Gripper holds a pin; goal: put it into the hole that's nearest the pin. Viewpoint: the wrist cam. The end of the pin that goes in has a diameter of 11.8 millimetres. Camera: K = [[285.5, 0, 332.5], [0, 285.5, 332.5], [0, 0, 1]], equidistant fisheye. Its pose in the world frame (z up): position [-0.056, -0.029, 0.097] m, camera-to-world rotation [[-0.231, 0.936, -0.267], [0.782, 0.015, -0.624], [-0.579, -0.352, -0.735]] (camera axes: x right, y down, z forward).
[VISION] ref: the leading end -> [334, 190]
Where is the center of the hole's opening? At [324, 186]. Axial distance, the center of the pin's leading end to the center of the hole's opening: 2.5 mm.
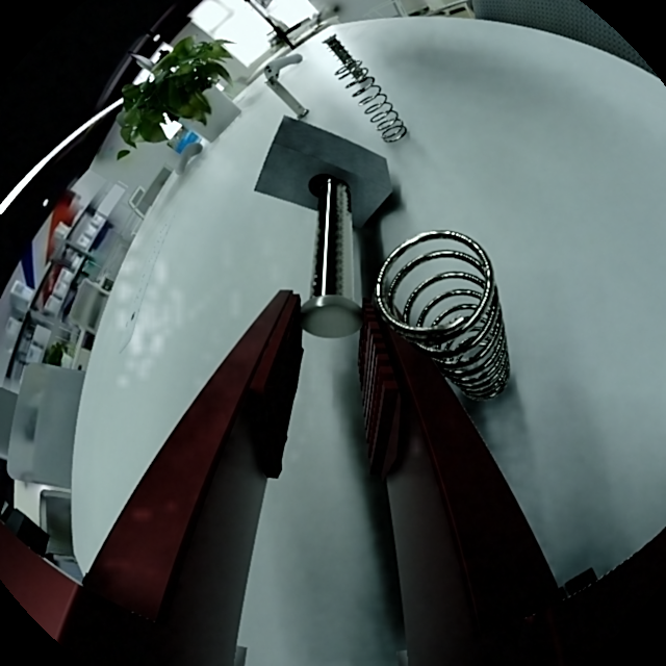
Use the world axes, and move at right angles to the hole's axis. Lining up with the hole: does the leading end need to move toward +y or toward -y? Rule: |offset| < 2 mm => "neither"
-y

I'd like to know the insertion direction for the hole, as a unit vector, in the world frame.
[-0.97, -0.24, 0.00]

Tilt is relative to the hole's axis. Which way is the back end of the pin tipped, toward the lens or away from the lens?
Toward the lens

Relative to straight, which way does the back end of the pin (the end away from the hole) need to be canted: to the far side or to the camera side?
Far side

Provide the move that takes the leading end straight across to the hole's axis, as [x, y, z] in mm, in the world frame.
[0.8, -3.2, 2.5]

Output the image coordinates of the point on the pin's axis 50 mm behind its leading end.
[331, 293]

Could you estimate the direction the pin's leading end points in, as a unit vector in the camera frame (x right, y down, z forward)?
[0.02, -0.88, 0.48]

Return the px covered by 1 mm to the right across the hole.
2.6

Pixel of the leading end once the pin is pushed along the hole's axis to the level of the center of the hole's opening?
[335, 187]

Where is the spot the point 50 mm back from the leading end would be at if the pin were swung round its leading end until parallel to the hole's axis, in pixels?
[329, 301]

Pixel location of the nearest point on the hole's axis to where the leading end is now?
[323, 190]

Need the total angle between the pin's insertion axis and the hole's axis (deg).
5°
